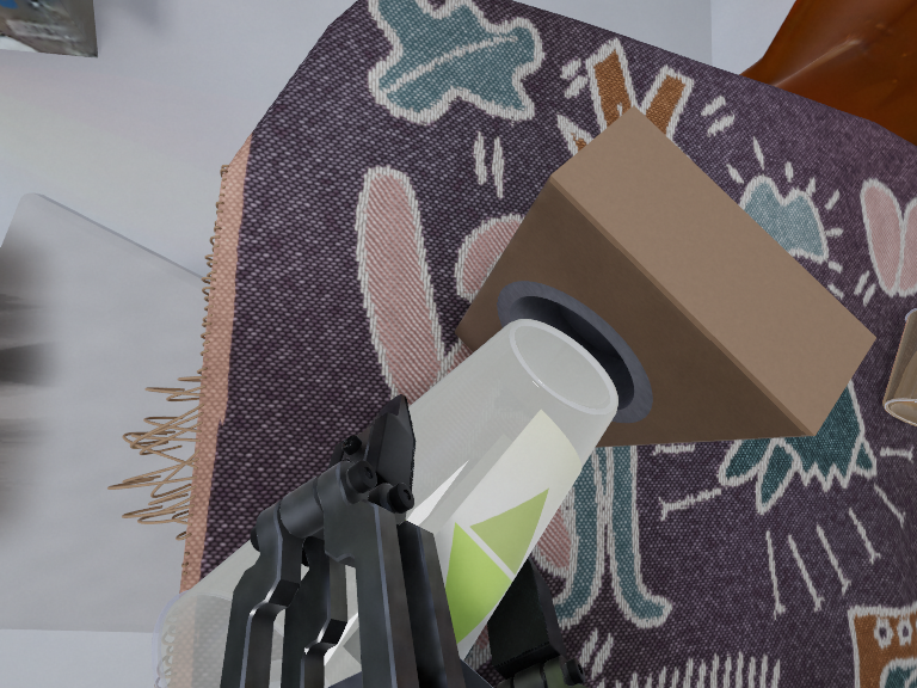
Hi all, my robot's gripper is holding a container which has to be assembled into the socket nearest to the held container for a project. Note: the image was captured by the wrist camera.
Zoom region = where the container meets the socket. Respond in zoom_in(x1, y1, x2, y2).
zoom_in(230, 190, 660, 620)
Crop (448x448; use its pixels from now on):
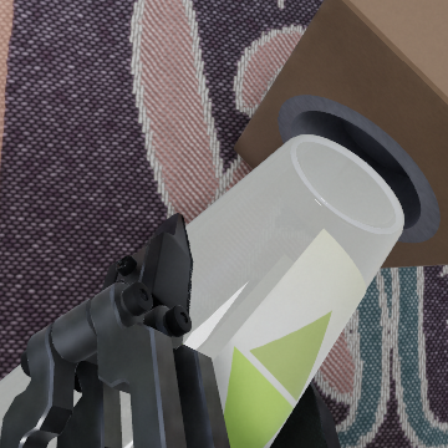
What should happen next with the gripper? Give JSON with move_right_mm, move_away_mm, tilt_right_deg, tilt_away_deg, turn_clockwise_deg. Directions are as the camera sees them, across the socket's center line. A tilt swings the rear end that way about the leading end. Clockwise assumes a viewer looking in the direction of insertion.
{"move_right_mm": -0.4, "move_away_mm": -3.0, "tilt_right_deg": -3, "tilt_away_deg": -1, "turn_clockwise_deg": 0}
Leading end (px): x=343, y=181
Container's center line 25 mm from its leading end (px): x=304, y=227
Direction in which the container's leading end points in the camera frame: [0.66, -0.69, 0.31]
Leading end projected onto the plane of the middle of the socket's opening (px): x=348, y=175
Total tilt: 3°
